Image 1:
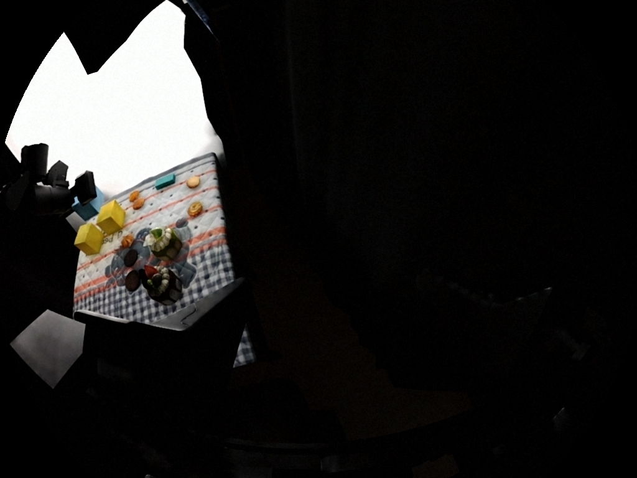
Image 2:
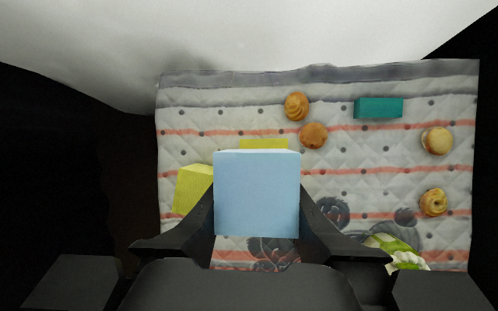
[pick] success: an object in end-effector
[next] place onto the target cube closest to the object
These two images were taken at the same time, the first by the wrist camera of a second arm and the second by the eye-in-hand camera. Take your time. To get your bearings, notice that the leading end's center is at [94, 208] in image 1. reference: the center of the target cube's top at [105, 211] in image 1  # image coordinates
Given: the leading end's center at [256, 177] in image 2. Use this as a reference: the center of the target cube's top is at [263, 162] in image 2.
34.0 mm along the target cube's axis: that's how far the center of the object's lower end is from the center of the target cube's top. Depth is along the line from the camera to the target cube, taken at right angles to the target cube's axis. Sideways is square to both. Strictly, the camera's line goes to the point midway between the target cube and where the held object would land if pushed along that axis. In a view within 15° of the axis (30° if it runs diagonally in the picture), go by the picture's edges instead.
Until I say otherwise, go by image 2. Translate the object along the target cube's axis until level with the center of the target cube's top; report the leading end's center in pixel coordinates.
[256, 172]

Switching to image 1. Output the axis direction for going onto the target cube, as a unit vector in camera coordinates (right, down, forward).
[-0.02, 0.51, 0.86]

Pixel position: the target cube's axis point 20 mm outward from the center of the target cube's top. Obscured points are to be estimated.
[100, 206]

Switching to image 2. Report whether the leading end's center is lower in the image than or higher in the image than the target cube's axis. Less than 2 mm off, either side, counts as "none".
lower

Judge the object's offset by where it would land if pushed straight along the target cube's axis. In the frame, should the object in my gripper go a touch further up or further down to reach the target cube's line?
up

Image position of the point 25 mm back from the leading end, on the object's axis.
[256, 183]

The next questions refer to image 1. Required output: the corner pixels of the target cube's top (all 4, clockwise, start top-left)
[100, 207], [115, 199], [110, 216], [95, 224]

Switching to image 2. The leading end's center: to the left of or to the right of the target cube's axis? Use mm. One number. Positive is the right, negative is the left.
-8

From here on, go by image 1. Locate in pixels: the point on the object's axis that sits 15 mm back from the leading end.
[91, 204]

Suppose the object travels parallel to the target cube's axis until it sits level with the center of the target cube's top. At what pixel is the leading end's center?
[102, 216]

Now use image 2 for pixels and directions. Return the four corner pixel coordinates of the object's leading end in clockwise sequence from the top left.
[227, 148], [286, 148], [285, 205], [228, 205]
